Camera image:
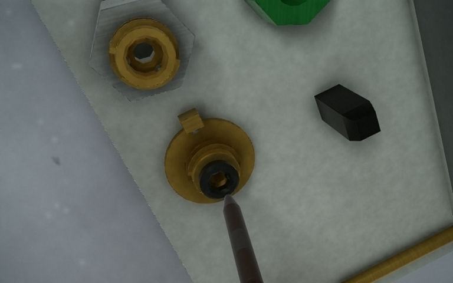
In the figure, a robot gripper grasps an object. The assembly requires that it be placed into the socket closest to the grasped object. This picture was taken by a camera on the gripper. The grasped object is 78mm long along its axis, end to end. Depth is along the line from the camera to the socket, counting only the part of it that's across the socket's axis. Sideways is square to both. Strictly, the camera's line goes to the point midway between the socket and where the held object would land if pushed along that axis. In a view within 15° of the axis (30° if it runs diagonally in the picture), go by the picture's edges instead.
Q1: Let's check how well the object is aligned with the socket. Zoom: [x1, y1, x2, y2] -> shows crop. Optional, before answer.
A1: [190, 140, 290, 240]
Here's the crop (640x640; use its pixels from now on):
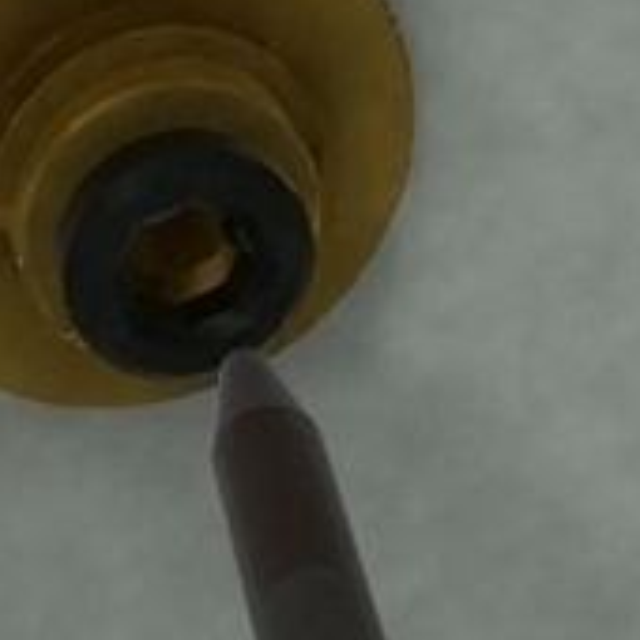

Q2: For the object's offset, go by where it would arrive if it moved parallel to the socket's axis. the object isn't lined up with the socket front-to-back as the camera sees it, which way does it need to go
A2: forward, toward the camera

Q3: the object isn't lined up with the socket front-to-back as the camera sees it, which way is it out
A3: back, away from the camera

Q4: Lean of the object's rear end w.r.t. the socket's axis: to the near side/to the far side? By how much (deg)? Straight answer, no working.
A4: far side, 1 degree

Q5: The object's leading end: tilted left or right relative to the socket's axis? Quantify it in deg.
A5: right, 6 degrees

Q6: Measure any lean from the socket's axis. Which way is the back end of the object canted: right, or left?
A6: It's canted left.
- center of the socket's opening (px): (193, 275)
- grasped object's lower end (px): (244, 367)
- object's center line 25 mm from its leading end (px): (303, 581)
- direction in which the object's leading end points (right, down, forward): [-0.14, -0.42, 0.90]
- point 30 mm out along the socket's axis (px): (306, 497)
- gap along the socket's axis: 2.1 mm
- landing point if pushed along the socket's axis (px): (237, 353)
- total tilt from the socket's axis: 6 degrees
